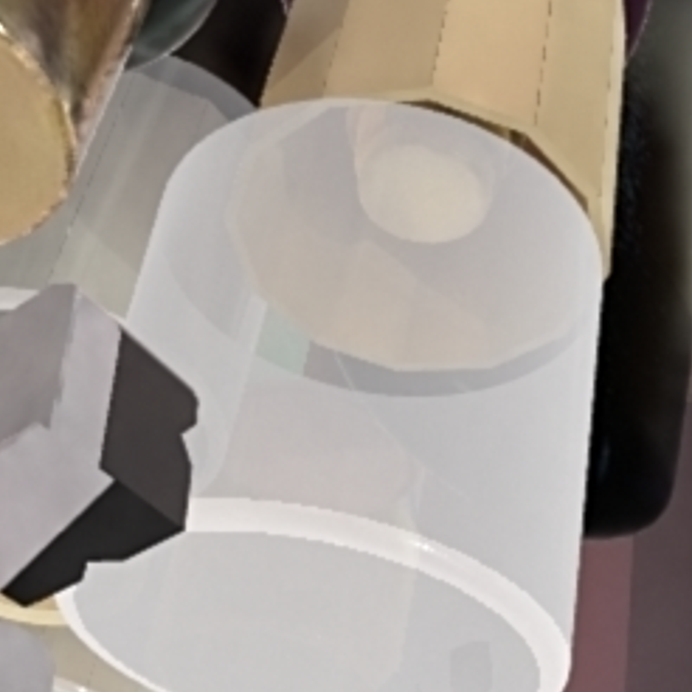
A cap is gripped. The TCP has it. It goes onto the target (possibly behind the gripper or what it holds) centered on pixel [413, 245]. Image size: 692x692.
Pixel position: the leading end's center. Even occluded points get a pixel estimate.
(376, 265)
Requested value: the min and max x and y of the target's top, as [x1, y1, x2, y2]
[226, 88, 607, 371]
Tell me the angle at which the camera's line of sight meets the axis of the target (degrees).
45°
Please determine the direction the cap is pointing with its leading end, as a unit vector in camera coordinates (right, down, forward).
[0.18, -0.82, 0.54]
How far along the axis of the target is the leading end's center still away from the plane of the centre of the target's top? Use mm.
4 mm
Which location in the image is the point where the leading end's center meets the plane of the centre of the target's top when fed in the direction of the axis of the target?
(381, 241)
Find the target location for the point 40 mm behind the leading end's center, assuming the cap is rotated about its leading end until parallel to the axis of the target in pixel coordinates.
(309, 570)
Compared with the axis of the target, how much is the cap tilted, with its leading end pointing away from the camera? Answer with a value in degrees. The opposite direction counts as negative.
-5
